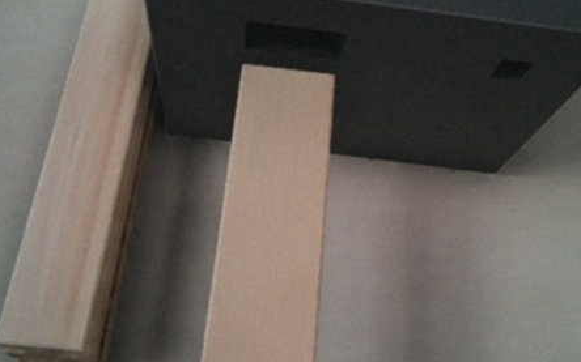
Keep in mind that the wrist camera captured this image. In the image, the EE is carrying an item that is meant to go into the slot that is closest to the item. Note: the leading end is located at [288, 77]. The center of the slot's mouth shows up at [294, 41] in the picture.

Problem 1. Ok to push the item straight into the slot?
Yes. It's lined up and straight, so push it straight in.
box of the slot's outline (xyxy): [243, 20, 347, 60]
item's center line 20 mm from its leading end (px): [277, 174]
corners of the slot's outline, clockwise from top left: [245, 20], [347, 34], [339, 60], [243, 48]
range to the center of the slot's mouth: 12.1 cm
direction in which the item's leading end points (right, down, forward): [0.09, -0.91, 0.39]
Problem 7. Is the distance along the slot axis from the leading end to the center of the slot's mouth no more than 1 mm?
no
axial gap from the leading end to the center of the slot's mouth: 8.2 mm
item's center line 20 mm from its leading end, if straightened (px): [278, 174]
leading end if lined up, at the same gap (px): [290, 77]
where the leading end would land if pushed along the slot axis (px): [291, 41]
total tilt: 1 degree
